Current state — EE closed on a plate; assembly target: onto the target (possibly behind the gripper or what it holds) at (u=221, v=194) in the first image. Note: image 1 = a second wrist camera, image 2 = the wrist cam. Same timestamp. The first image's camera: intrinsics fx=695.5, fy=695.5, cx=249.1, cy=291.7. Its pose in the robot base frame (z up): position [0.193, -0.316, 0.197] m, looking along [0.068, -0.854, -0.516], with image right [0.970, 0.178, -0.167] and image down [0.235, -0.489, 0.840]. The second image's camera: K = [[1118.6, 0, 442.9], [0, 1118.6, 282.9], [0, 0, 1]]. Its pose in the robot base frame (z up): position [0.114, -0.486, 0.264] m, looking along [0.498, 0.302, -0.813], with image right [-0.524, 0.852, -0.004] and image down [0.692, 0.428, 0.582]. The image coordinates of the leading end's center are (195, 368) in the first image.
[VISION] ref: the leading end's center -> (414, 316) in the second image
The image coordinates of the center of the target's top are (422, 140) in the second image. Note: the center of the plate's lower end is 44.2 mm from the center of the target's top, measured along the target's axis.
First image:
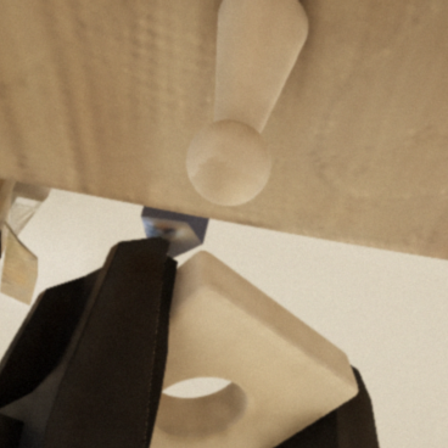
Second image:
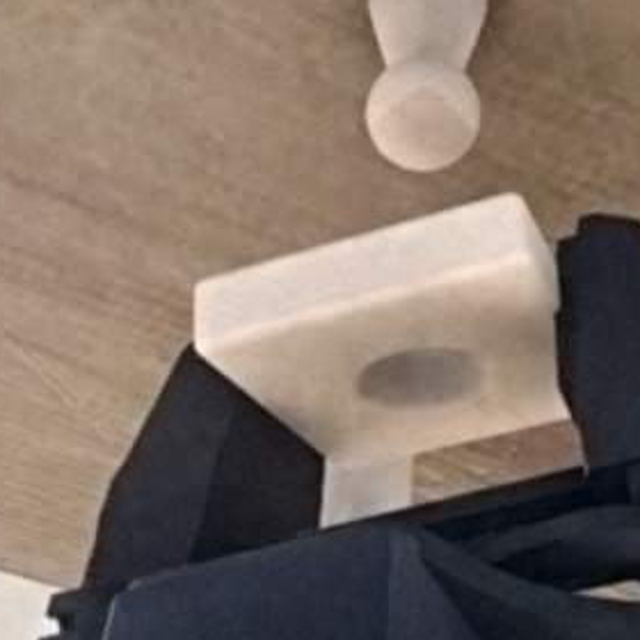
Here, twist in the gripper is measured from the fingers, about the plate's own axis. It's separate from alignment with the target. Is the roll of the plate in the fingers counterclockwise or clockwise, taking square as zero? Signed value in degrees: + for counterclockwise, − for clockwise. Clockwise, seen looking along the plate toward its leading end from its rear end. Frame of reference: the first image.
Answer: -2.4
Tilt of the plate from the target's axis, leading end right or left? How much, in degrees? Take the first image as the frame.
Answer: left, 15.8°
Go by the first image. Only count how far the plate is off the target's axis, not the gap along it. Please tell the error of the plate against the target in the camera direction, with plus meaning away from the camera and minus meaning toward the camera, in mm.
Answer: -1.5 mm
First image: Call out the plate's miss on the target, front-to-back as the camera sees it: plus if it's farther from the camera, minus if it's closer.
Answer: -1.5 mm
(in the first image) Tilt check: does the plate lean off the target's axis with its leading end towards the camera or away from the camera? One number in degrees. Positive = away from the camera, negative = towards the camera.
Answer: 17.6
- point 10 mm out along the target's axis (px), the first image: (212, 229)
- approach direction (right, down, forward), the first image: [0.17, -0.84, 0.52]
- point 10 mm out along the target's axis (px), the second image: (421, 170)
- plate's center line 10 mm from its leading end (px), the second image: (421, 380)
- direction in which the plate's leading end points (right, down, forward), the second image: [-0.11, -0.85, 0.52]
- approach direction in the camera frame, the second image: [0.00, -0.58, 0.81]
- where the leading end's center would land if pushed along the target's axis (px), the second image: (420, 158)
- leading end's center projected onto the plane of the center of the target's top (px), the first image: (235, 194)
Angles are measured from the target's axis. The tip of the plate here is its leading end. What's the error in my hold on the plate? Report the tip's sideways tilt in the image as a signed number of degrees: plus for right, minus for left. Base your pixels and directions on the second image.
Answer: -7.3°
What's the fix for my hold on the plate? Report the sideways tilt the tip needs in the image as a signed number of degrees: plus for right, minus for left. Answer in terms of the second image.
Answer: 7.3°
